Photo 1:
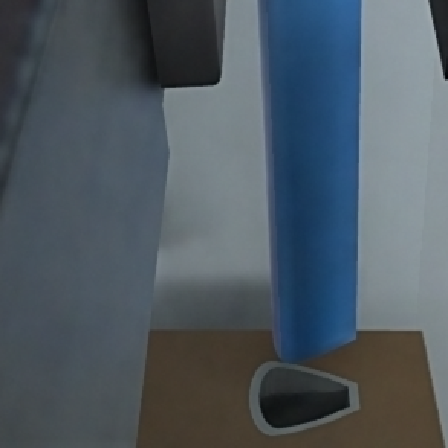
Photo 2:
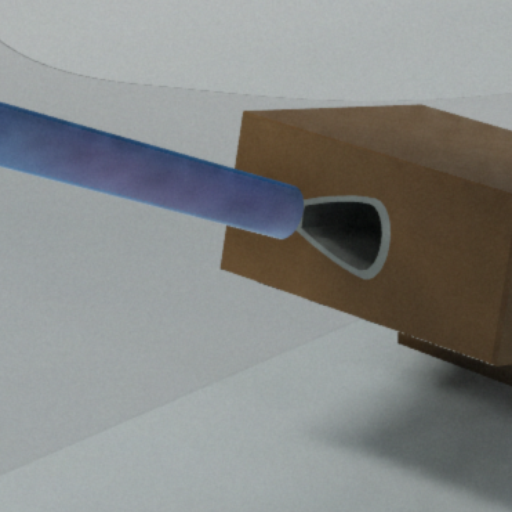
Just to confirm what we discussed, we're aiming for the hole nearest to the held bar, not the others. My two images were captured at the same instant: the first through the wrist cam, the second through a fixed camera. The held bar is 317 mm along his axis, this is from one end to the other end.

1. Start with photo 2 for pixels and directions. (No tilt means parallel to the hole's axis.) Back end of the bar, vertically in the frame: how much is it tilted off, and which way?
11°, up

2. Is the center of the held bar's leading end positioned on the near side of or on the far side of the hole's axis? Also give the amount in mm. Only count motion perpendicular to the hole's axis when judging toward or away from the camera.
near side, 2 mm

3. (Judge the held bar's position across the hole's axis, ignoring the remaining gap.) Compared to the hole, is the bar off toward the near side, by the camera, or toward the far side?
Toward the near side, 2 mm.

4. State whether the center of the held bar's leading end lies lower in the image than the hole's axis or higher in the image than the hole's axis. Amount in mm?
higher, 4 mm

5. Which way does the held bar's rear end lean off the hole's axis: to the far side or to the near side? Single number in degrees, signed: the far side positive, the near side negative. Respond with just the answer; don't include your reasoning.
-10
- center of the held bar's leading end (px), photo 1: (314, 332)
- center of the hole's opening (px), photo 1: (304, 396)
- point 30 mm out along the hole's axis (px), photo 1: (321, 239)
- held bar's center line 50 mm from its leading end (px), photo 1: (310, 106)
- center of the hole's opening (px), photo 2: (341, 229)
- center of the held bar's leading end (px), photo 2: (264, 205)
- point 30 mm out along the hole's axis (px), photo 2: (195, 241)
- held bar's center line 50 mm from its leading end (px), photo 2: (48, 146)
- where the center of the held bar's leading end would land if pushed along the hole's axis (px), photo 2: (347, 199)
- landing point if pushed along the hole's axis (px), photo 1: (304, 425)

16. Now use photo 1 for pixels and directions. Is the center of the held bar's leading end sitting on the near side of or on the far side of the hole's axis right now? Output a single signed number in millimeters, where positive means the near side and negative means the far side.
4

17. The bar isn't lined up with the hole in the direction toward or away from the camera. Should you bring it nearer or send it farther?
Farther
